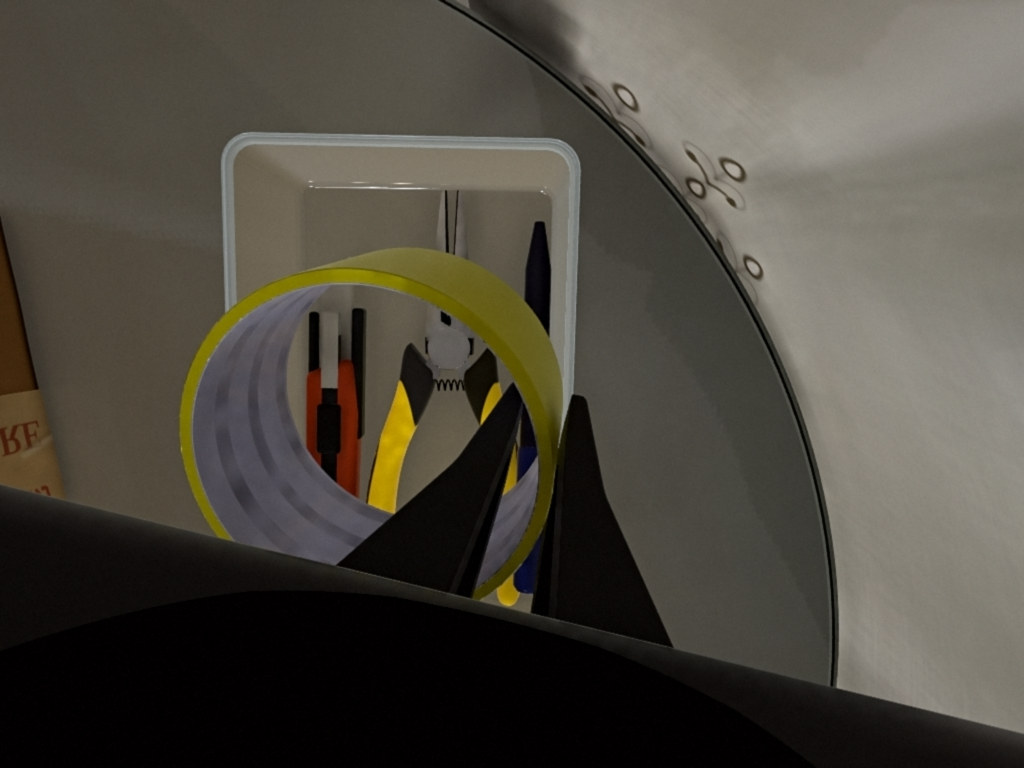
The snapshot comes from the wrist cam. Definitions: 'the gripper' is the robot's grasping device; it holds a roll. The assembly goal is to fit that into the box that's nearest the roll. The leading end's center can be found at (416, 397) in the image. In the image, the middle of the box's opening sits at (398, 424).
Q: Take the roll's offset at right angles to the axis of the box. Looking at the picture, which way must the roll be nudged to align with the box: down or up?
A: Down
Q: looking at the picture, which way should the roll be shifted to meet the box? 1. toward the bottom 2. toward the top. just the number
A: 1
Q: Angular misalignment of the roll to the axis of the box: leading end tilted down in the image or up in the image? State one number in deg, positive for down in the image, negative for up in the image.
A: -10
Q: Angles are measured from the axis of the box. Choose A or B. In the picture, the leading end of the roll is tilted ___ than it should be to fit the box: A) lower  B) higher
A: B
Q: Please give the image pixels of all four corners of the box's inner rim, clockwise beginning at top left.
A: (226, 139), (572, 146), (555, 684), (240, 676)
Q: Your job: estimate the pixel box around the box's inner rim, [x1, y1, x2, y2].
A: [226, 139, 572, 684]
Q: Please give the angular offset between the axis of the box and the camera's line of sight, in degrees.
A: 15°
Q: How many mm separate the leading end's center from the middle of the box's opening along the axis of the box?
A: Hard to tell when looking along the axis: roughly 0 to 14 mm. A side view would settle it.
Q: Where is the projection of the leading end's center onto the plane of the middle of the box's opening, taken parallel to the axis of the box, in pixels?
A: (421, 392)
